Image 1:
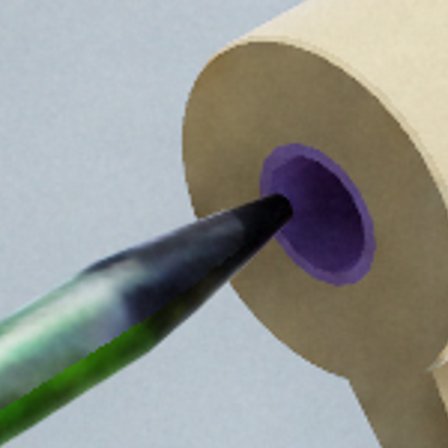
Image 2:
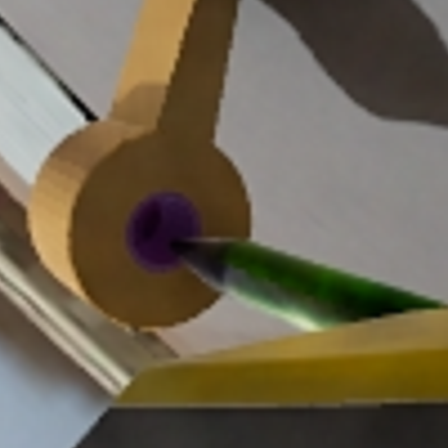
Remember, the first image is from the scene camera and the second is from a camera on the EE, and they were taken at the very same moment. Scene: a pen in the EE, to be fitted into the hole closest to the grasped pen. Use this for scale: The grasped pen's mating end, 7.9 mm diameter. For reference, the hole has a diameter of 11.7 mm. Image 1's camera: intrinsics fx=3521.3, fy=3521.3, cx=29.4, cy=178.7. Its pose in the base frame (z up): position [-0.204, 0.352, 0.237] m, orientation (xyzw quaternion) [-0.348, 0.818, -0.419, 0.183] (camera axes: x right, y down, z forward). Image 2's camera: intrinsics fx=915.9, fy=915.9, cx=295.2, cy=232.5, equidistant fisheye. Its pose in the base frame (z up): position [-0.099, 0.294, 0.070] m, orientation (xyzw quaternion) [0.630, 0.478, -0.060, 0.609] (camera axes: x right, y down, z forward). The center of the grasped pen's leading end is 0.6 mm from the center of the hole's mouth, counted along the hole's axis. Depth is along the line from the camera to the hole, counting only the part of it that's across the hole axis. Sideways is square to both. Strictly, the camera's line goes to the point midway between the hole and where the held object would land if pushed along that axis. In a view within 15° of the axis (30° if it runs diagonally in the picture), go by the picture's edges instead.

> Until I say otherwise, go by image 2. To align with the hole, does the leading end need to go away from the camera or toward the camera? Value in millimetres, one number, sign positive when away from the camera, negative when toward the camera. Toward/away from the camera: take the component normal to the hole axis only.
-2.5
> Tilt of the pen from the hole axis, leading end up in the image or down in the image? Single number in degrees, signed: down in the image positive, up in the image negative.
+3.6
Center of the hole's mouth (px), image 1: (316, 214)
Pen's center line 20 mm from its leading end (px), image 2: (238, 269)
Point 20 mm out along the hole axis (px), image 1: (164, 307)
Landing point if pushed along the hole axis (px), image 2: (172, 244)
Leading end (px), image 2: (173, 245)
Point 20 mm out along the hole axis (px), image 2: (216, 258)
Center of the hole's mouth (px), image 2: (164, 232)
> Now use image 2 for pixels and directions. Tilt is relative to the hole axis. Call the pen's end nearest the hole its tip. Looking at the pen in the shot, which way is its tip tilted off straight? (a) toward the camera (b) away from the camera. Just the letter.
a
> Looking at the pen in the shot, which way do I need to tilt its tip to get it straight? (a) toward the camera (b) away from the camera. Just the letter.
b
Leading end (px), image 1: (290, 201)
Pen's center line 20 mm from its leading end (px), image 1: (129, 302)
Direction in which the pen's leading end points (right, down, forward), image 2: [-0.61, -0.17, 0.77]
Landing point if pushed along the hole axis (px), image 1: (294, 198)
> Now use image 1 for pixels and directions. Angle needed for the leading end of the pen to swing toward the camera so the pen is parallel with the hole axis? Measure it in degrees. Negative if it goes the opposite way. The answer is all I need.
-5.6
